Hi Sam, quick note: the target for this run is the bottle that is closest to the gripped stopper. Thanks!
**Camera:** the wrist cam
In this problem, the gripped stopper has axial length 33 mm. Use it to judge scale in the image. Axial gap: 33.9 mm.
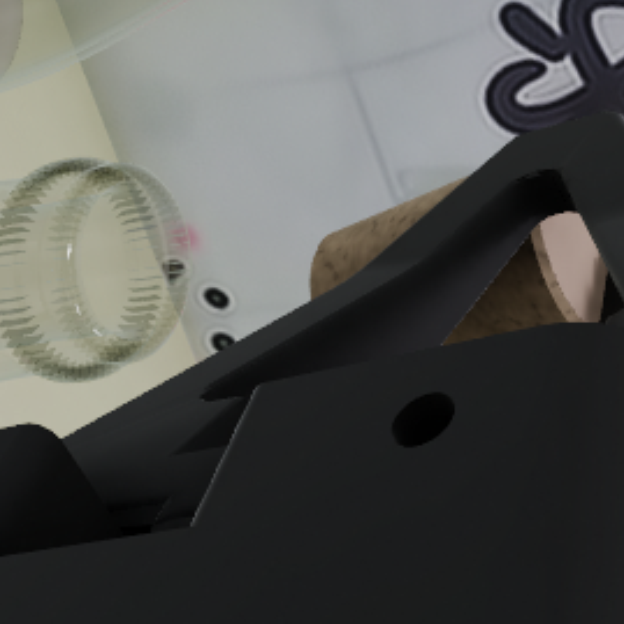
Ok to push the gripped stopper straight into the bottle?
No. Swing the gripped stopper's back end 7° toward the bottom of the picture, pivoting on its leading end. Shift the gripped stopper 9 mm toward the top of the picture. Then guide it straight in.
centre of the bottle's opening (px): [136, 258]
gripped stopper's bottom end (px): [343, 298]
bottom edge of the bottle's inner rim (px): [141, 339]
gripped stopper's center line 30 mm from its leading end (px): [550, 243]
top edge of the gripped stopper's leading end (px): [329, 233]
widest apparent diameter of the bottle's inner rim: 158 px
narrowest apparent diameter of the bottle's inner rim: 101 px
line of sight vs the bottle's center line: 50°
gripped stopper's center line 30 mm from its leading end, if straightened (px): [557, 272]
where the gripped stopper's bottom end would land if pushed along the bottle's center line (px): [140, 322]
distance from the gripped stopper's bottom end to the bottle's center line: 9 mm
